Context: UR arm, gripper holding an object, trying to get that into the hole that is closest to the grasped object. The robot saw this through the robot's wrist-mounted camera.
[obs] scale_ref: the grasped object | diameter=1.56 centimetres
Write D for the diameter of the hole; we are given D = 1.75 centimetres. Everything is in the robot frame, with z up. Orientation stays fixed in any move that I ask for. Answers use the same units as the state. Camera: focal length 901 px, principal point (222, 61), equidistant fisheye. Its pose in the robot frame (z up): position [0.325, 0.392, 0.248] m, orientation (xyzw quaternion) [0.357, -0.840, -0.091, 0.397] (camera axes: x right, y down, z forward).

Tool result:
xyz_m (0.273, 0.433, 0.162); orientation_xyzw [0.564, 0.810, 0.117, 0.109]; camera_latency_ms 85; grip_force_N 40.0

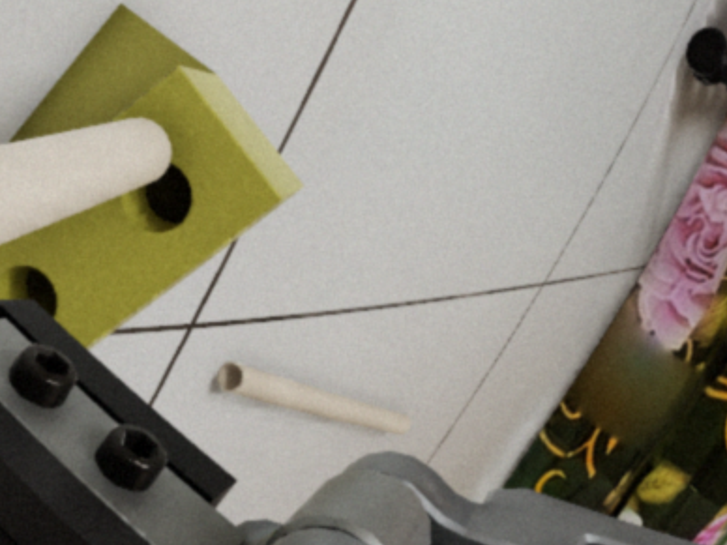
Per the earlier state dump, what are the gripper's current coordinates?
(0.273, 0.433, 0.162)
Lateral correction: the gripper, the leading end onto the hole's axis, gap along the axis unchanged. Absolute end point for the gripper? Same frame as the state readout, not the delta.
(0.267, 0.439, 0.169)
